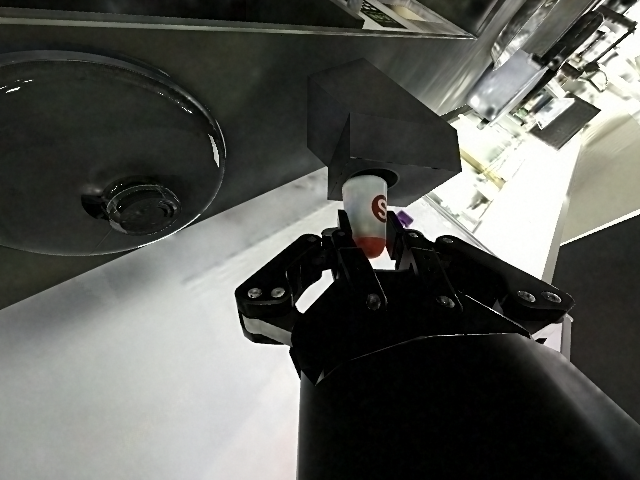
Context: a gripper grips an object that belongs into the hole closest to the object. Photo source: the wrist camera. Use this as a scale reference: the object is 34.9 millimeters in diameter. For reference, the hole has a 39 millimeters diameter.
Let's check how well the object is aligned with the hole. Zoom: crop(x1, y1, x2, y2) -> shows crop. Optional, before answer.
crop(320, 110, 470, 260)
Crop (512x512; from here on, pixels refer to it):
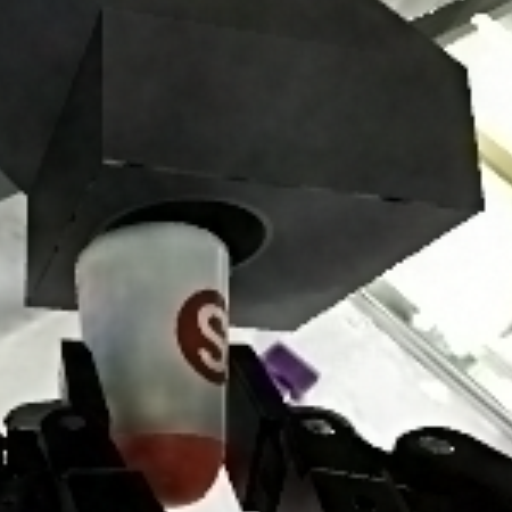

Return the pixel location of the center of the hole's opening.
(178, 244)

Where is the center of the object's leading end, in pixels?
(150, 253)

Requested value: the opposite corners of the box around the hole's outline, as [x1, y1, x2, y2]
[94, 199, 265, 280]

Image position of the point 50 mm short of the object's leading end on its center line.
(156, 463)

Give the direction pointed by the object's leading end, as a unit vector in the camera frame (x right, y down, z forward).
[0.01, -0.98, 0.20]

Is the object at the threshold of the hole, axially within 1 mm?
no

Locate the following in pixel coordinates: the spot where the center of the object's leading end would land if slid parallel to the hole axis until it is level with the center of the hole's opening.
(150, 240)

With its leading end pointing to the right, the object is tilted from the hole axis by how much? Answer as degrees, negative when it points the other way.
-1

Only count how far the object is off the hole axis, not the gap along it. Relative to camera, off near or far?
Near

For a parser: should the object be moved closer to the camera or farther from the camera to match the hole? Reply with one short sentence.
It should be moved farther from the camera.

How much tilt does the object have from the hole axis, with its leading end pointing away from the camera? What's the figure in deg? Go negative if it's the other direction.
-1
